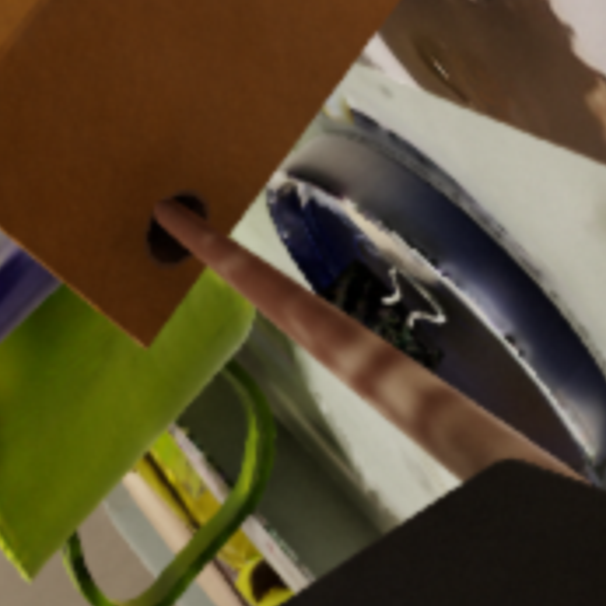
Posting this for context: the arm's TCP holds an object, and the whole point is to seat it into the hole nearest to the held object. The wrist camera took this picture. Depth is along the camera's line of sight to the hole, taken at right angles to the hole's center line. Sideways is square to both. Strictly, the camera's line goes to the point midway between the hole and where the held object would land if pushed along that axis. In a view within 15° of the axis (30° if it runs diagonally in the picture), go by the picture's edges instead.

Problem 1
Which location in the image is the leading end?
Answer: (160, 206)

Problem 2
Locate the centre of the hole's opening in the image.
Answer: (177, 228)

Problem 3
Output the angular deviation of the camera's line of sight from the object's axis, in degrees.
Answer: 32°

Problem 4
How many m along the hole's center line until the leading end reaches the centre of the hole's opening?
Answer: 0.0015 m

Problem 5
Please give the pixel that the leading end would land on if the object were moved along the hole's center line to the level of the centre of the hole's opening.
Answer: (152, 201)

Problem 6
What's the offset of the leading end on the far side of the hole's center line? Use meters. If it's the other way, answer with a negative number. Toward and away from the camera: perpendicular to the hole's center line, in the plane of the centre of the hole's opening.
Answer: -0.0057

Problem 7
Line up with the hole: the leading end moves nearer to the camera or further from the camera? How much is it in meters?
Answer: Further, 0.0057 m

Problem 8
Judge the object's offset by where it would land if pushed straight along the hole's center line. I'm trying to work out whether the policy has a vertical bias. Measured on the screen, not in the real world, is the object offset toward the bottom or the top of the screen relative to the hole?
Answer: Top

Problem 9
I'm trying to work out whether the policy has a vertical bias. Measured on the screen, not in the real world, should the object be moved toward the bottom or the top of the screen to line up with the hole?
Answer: Bottom

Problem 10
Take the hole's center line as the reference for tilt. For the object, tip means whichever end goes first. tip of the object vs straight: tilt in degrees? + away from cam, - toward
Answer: +12°

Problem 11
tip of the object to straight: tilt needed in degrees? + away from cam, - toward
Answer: -12°

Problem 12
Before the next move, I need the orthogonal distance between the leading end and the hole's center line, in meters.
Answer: 0.0057 m
